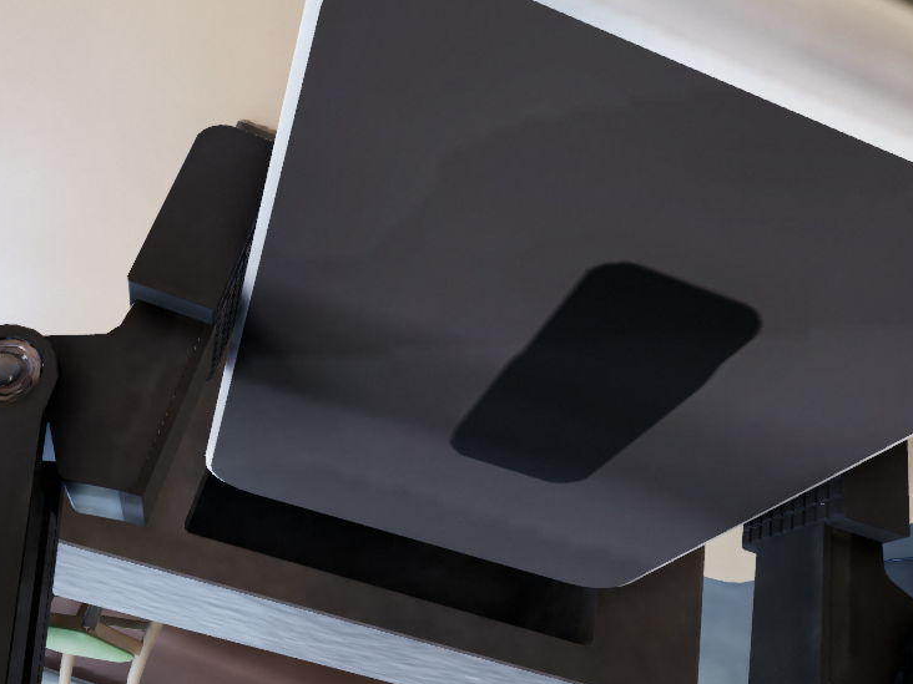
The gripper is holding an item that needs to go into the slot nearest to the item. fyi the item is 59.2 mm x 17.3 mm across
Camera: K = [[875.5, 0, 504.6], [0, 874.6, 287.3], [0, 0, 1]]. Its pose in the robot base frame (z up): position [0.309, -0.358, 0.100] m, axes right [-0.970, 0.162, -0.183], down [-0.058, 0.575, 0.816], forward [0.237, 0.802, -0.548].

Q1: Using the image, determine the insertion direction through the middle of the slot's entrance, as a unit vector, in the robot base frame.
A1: [0.52, 0.85, 0.00]
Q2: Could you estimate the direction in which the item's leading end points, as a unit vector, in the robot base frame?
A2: [0.50, 0.87, 0.04]
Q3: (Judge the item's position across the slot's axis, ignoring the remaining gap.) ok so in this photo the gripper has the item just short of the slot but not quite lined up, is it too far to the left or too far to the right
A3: too far to the left
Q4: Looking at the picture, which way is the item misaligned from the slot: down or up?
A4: Up
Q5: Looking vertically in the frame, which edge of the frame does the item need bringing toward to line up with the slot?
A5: The bottom edge
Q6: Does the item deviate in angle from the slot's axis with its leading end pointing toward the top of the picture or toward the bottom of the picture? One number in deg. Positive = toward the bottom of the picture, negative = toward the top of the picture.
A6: 3
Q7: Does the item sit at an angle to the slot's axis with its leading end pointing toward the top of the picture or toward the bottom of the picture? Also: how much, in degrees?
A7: down, 3 deg
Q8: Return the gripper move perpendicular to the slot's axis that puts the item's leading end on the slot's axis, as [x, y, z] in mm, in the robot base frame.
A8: [-1.4, 0.8, 3.3]
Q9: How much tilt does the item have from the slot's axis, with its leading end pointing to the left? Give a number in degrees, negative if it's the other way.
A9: -1
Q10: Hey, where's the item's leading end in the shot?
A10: (427, 483)
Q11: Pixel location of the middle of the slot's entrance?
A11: (414, 523)
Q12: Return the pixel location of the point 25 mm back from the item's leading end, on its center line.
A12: (485, 414)
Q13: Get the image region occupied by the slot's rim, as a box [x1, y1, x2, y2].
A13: [181, 397, 607, 647]
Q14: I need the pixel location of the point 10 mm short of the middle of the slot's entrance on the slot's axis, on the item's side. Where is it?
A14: (434, 506)
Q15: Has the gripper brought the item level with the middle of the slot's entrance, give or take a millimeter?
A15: no
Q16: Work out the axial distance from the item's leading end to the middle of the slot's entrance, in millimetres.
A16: 9.1 mm
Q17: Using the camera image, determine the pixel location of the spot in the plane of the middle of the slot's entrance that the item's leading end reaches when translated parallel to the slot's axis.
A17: (409, 500)
